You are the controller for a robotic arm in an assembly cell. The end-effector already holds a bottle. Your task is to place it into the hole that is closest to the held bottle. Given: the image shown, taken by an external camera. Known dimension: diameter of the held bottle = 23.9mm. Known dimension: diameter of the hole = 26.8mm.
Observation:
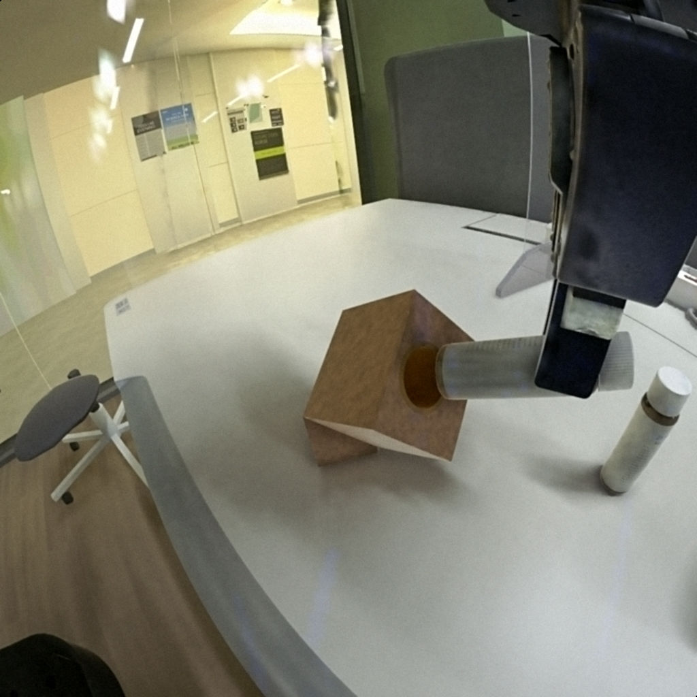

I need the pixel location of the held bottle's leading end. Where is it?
(445, 371)
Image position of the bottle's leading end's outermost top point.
(444, 344)
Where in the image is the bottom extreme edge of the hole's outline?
(426, 408)
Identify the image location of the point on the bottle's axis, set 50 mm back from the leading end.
(562, 365)
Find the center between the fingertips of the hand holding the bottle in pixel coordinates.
(562, 368)
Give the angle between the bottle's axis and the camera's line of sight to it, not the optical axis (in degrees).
67°
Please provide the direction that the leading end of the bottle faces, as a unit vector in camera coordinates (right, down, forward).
[-0.77, 0.08, 0.63]
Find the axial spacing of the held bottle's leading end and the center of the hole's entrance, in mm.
6.2 mm
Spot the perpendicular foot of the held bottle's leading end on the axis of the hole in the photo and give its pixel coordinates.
(436, 377)
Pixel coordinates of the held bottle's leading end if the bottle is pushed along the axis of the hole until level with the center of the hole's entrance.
(434, 372)
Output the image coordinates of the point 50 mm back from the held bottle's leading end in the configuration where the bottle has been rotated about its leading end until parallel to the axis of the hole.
(554, 366)
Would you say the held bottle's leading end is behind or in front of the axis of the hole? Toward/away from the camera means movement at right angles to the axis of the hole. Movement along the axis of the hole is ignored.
behind
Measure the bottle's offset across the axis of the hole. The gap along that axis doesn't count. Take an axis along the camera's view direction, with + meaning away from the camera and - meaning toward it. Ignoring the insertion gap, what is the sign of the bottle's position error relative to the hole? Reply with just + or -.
+
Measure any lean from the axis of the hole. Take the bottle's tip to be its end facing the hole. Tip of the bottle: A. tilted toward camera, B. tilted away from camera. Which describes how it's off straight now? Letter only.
A
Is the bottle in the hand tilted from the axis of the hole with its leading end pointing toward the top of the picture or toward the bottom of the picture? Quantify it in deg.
down, 1°
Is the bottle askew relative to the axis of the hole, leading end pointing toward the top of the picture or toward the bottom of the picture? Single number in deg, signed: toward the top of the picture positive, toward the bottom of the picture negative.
-1
